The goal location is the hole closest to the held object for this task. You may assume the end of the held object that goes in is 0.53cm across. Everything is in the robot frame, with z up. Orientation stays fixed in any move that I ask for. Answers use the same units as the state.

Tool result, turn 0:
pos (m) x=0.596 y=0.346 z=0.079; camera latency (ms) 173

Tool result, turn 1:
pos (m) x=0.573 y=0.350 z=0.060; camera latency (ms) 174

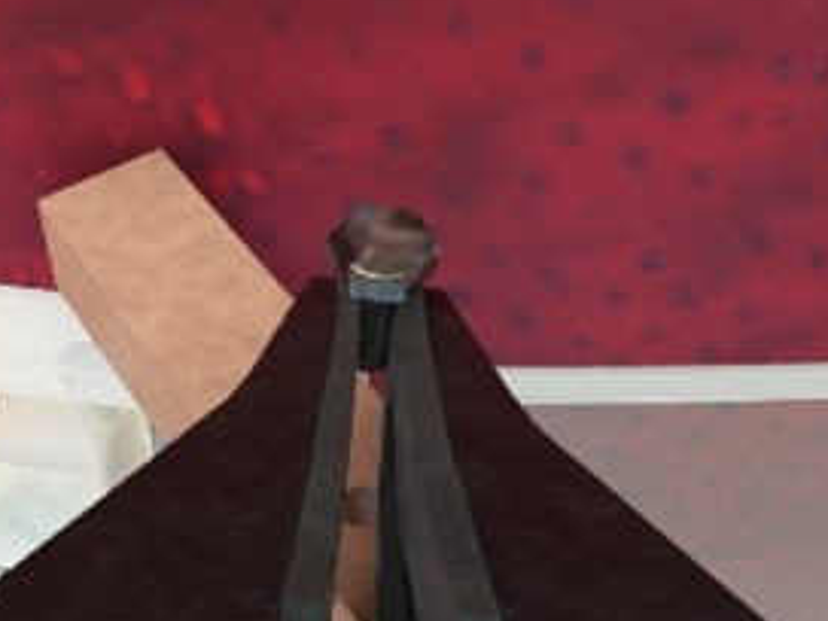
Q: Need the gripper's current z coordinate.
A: 0.060 m
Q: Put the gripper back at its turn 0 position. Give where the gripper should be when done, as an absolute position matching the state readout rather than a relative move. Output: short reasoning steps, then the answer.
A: Now at x=0.573 y=0.350 z=0.060
Move by x=0.023 y=-0.004 z=0.019
x: 0.573 + 0.023 = 0.596
y: 0.350 - 0.004 = 0.346
z: 0.060 + 0.019 = 0.079
=> x=0.596 y=0.346 z=0.079
